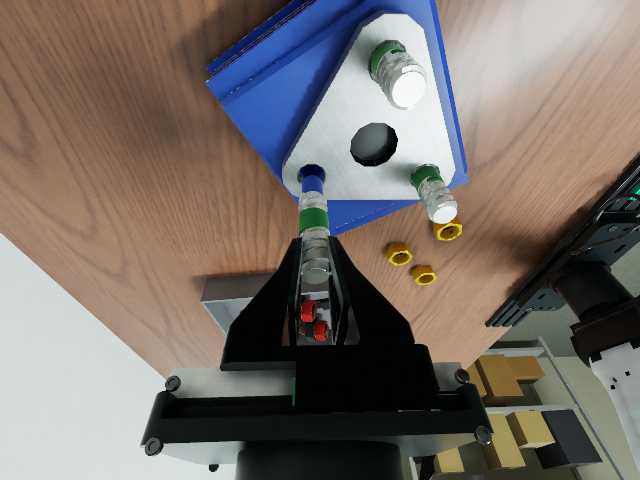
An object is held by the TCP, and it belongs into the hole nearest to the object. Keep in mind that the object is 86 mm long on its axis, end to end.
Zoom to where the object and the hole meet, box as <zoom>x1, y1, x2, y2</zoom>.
<zoom>250, 130, 370, 250</zoom>
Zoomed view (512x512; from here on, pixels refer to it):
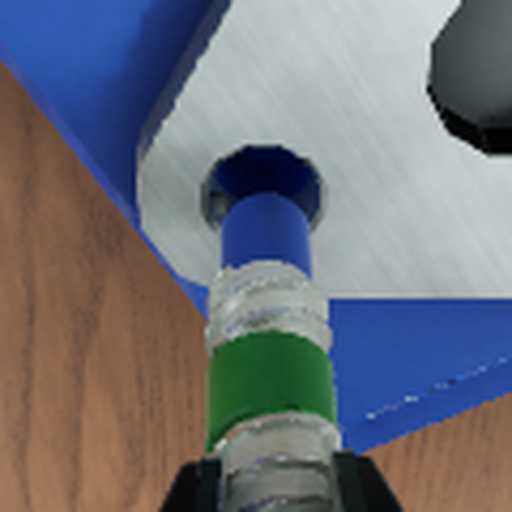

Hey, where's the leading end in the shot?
(264, 221)

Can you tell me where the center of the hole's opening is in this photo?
(263, 200)

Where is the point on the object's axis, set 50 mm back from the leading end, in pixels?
(271, 427)

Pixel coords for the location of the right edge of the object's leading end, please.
(304, 220)

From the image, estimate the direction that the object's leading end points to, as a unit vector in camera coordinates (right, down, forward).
[-0.04, -0.76, 0.65]

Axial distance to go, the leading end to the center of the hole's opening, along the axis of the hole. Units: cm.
0.8 cm

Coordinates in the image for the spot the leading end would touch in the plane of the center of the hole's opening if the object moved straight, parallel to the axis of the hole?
(264, 195)

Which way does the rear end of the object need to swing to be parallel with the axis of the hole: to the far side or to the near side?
near side

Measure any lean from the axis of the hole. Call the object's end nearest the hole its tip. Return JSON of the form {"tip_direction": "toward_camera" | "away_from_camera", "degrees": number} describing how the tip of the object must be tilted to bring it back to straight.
{"tip_direction": "away_from_camera", "degrees": 4}

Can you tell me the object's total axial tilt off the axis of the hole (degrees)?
4 degrees
